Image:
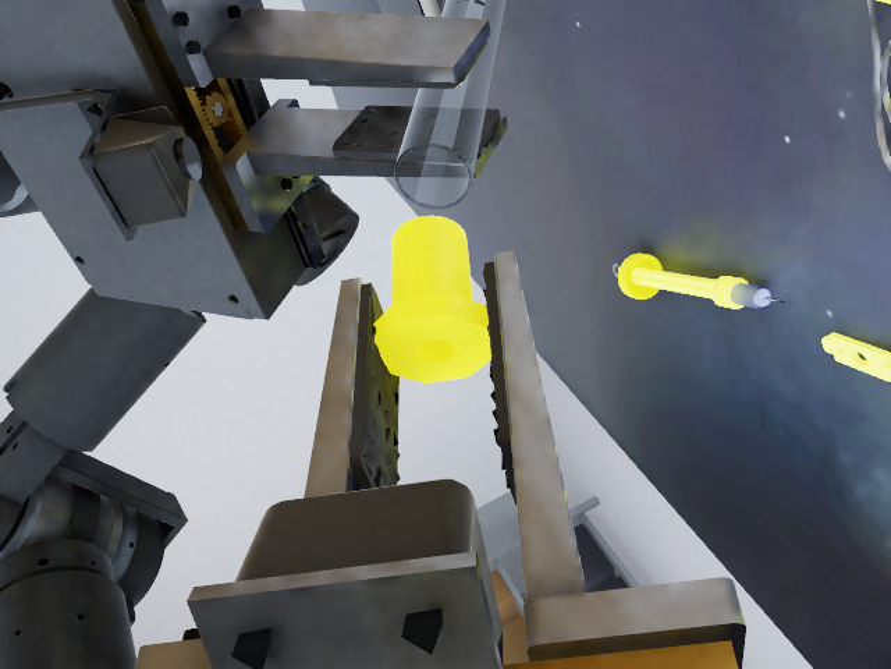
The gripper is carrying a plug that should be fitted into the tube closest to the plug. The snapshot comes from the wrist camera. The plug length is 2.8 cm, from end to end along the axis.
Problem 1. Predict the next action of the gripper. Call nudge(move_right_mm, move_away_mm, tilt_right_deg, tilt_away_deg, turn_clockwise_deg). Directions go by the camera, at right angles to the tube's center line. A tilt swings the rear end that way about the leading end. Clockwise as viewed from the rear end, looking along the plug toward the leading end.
nudge(-2.5, 3.8, -13, -7, 0)
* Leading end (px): (429, 240)
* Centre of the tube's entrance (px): (432, 178)
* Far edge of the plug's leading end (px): (422, 263)
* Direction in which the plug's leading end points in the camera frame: [-0.06, -0.82, 0.57]
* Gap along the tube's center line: 26.9 mm
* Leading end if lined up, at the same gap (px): (414, 250)
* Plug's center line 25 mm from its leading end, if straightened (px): (410, 322)
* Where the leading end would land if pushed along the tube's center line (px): (446, 167)
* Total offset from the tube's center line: 4.6 mm
